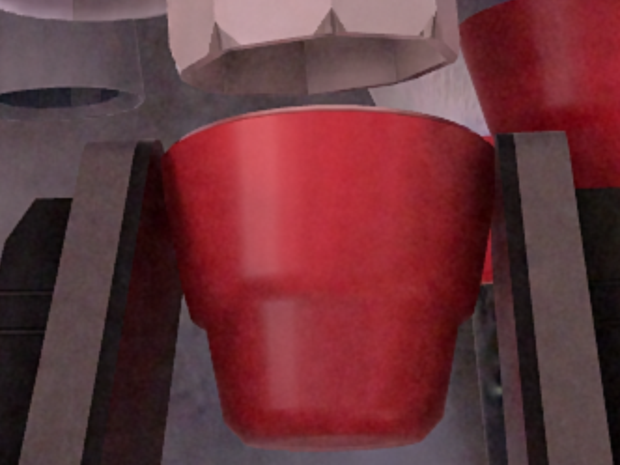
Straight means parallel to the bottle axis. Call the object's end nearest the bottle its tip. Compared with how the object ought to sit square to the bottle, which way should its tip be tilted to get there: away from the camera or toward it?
Toward it
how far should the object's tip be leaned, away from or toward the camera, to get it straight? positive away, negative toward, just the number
-10°
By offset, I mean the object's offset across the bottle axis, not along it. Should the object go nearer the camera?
Yes
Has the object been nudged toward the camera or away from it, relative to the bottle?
Away from it
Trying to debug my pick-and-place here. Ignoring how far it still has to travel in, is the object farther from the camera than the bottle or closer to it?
Farther
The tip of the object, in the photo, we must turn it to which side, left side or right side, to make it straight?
left
